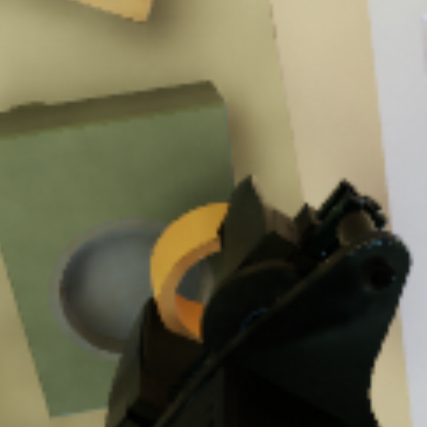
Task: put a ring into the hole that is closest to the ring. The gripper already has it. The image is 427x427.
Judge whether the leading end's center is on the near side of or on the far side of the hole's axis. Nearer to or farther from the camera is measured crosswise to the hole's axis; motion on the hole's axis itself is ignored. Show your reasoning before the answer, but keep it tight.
Leading end at (218, 261), hole at (133, 294)
Gap along the axis ≈ 10.1 mm
Pushed straight in, it lands at (214, 247)
Its miss has a component of 31.9 px to the near side
Scale that way ≈ 2.89 px/mm
Offset = 31.9 / 2.89 = 11.0 mm
=> near side
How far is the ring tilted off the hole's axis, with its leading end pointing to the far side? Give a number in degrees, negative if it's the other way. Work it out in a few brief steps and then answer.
If it were straight, the ring would be seen about 27° from end-on
It's seen about 39° from end-on
Its rear end leans 39 - 27 = 12° to the far side, so its leading end points to the near side
=> -12
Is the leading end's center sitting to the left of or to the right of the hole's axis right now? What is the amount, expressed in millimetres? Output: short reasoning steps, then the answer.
Leading end at (218, 261), hole at (133, 294)
Gap along the axis ≈ 10.1 mm
Pushed straight in, it lands at (214, 247)
Its miss has a component of 87.8 px right
Scale that way ≈ 3.24 px/mm
Offset = 87.8 / 3.24 = 27.1 mm
=> right, 27.1 mm
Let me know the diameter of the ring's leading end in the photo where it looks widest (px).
138 px
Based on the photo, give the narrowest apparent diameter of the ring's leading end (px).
107 px
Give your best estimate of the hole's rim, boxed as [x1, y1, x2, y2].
[59, 228, 204, 354]
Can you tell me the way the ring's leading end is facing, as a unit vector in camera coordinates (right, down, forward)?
[-0.22, -0.59, 0.77]
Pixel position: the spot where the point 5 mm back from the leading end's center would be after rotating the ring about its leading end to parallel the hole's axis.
(221, 269)
